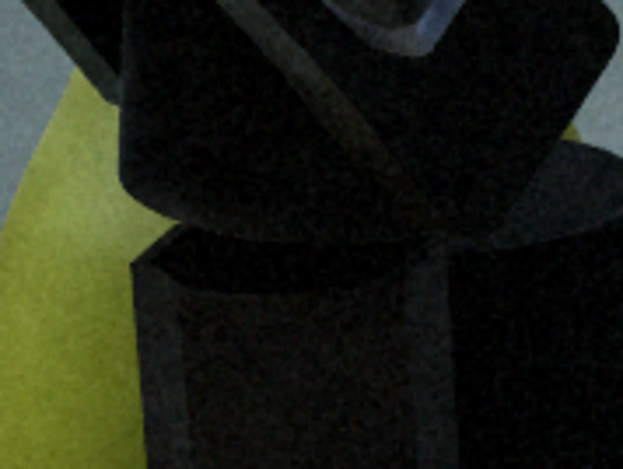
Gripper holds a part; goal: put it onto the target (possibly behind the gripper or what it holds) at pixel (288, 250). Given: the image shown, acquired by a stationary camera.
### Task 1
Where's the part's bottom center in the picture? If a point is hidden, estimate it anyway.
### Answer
[307, 182]

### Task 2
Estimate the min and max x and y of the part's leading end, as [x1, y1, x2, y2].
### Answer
[116, 121, 498, 246]

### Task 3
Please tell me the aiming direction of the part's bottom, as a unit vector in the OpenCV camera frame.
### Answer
[-0.04, 0.94, 0.33]

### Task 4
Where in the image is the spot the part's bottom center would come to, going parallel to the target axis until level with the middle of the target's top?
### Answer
[313, 261]

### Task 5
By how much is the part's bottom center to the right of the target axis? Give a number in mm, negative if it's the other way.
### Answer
2

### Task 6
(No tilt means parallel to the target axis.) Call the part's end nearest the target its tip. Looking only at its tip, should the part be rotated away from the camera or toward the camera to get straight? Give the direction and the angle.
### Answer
Toward the camera, 1.8°

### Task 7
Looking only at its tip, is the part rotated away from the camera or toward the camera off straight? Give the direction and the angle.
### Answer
Away from the camera, 1.8°

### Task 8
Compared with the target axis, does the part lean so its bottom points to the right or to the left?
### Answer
Left

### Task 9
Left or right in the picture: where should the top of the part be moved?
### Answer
Left

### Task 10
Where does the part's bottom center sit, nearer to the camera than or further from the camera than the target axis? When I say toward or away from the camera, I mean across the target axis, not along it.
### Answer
Nearer

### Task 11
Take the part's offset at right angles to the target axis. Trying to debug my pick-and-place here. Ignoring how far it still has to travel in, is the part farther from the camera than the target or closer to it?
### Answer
Closer

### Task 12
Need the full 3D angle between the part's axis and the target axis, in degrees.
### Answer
6.6
